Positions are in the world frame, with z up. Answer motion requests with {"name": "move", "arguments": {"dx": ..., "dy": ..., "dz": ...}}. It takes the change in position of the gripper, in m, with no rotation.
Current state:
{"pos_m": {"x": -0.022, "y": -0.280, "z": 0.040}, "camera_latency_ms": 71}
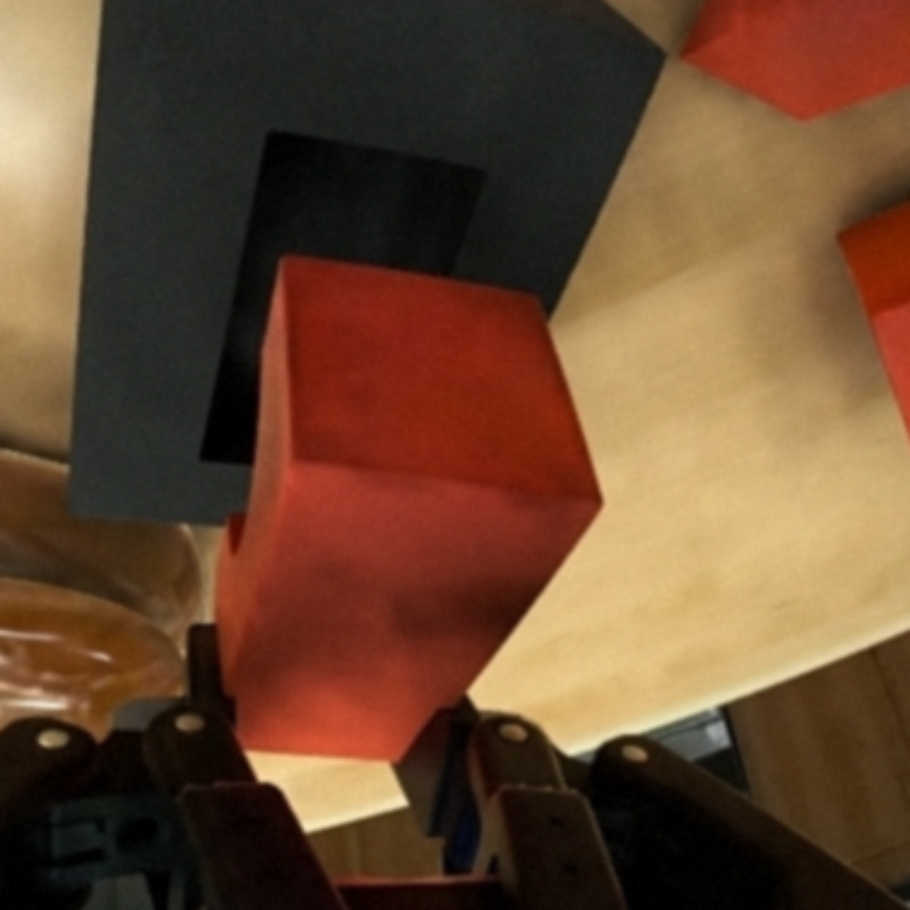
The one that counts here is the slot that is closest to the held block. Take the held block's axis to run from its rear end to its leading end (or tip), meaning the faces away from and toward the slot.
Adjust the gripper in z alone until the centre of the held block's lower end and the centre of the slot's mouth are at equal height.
{"name": "move", "arguments": {"dx": 0.000, "dy": 0.000, "dz": -0.029}}
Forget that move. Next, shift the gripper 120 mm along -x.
{"name": "move", "arguments": {"dx": -0.120, "dy": 0.000, "dz": 0.000}}
